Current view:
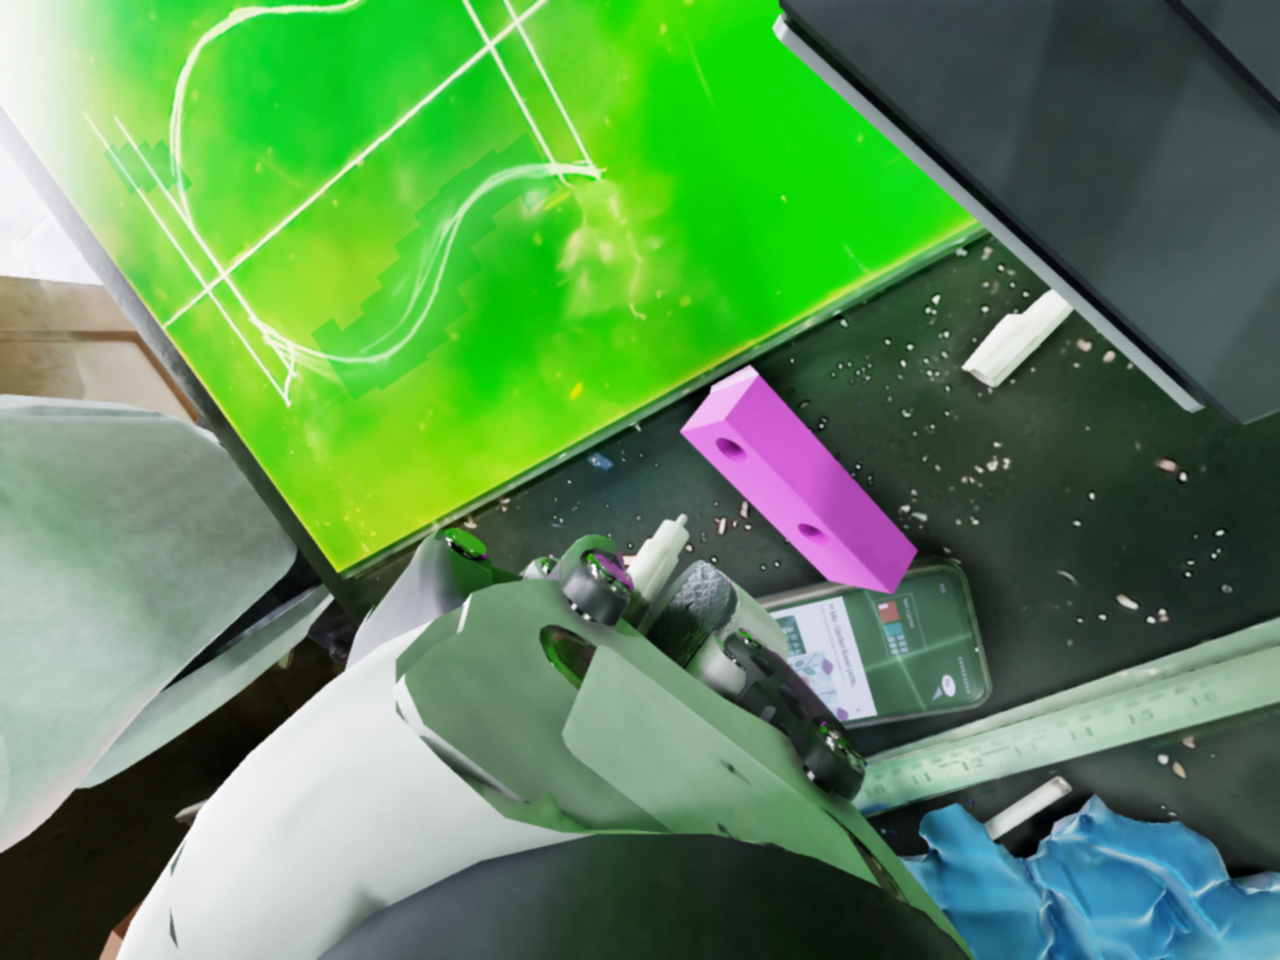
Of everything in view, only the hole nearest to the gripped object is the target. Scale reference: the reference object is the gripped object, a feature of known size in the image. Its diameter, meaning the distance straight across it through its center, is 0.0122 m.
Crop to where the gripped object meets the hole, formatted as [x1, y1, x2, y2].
[570, 390, 820, 640]
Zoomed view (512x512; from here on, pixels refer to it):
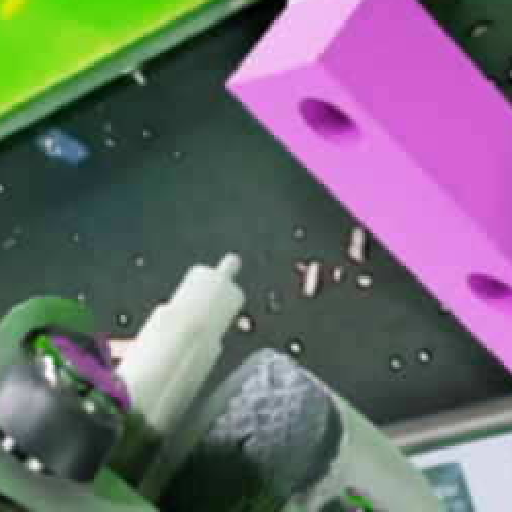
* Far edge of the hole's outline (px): [322, 137]
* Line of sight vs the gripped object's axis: 66.0°
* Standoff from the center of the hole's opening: 27.9 mm
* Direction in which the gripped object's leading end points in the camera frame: [0.53, -0.74, 0.41]
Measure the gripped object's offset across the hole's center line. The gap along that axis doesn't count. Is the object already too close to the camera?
No
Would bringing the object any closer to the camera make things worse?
No
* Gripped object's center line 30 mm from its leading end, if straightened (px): [125, 404]
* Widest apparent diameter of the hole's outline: 78 px
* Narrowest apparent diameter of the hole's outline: 33 px
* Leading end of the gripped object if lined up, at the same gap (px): [236, 251]
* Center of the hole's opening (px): [331, 124]
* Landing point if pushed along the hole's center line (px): [330, 130]
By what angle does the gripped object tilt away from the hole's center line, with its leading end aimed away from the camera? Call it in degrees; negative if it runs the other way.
8.4
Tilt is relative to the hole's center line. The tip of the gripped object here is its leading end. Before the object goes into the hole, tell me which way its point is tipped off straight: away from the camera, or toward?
Away
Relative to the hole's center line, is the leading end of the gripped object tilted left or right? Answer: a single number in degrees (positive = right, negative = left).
-3.7
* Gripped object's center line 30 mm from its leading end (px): [138, 408]
